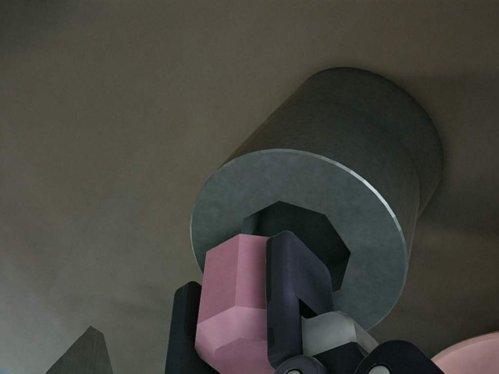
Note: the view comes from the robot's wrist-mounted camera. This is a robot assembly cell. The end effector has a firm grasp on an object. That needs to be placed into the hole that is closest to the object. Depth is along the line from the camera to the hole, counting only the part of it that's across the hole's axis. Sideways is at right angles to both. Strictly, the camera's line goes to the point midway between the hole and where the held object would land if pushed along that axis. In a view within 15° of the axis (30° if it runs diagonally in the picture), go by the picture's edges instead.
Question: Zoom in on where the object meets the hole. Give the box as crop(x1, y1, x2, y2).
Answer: crop(140, 80, 410, 350)
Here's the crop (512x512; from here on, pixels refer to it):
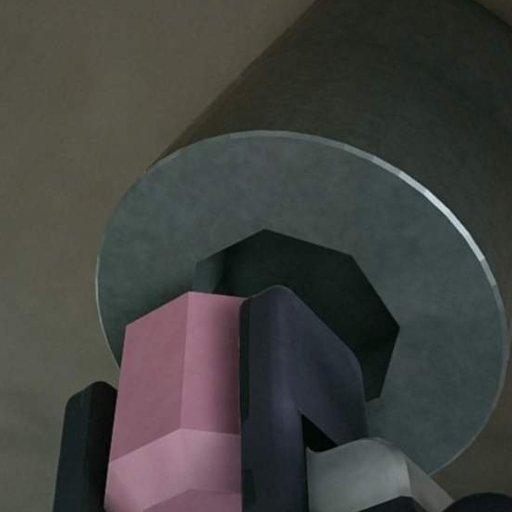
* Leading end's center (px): (216, 362)
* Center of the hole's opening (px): (288, 329)
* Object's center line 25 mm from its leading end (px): (211, 502)
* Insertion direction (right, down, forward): [0.33, -0.42, 0.84]
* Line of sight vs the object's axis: 47°
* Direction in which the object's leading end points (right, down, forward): [0.03, -0.62, 0.79]
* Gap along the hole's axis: 0.73 cm
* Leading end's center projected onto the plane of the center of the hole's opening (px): (231, 336)
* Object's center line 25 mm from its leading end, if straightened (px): (153, 468)
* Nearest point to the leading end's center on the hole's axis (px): (274, 356)
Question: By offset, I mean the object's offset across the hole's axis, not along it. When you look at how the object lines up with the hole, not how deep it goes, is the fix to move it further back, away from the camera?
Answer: No
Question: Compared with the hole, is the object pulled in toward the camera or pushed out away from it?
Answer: Pushed out
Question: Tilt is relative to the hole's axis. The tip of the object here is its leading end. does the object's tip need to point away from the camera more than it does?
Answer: yes
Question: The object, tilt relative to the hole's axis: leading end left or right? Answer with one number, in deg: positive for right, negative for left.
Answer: -21
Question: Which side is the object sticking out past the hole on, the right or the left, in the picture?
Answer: left
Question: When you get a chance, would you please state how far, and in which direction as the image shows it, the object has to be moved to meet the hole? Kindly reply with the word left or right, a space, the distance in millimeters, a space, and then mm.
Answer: right 7.0 mm
